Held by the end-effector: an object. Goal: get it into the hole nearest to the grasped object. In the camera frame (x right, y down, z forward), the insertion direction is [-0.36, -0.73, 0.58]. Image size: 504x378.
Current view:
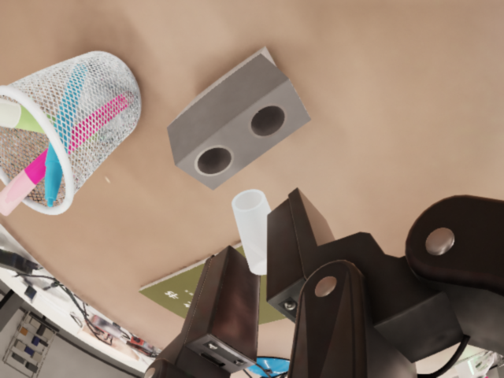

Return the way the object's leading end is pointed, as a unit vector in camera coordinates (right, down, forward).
[-0.26, -0.73, 0.63]

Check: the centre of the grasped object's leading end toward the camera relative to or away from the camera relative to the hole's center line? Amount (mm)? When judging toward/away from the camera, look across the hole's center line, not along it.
away, 5 mm

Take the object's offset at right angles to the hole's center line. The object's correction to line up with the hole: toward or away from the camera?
Toward

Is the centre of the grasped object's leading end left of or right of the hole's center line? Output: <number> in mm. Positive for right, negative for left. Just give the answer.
7

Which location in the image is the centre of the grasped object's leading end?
x=248, y=201

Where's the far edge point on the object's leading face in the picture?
x=252, y=210

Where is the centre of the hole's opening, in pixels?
x=214, y=161

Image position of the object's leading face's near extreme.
x=244, y=190

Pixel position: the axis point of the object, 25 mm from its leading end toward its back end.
x=264, y=249

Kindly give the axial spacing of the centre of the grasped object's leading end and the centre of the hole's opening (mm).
26 mm

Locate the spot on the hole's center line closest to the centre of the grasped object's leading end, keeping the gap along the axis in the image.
x=231, y=202

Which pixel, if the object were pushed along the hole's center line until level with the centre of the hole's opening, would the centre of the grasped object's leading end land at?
x=230, y=161

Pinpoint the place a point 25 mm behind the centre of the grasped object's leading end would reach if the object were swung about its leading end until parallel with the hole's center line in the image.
x=270, y=248
